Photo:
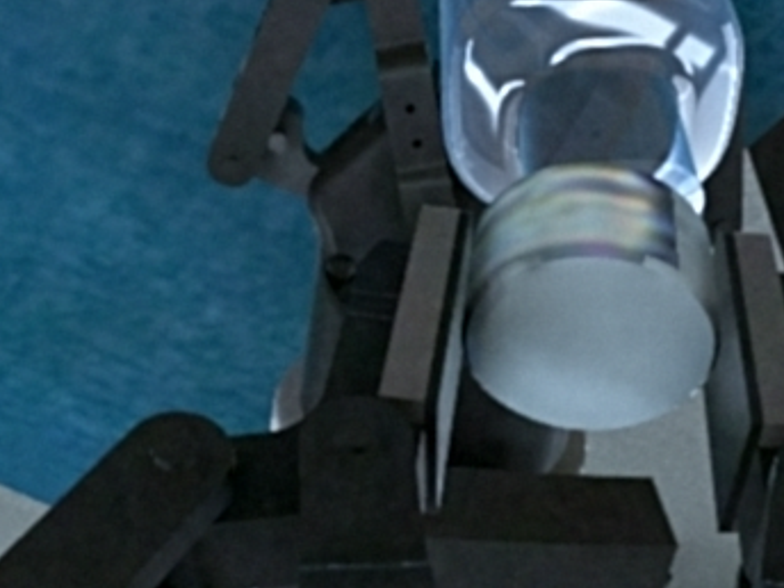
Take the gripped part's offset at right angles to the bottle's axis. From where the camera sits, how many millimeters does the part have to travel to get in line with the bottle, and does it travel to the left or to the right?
4 mm, to the right
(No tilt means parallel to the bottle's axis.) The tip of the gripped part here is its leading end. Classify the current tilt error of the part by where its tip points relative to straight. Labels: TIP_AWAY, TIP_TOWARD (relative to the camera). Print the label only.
TIP_AWAY
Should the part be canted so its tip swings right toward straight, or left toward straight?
Left
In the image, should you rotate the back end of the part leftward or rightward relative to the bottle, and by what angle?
Rightward, 6°
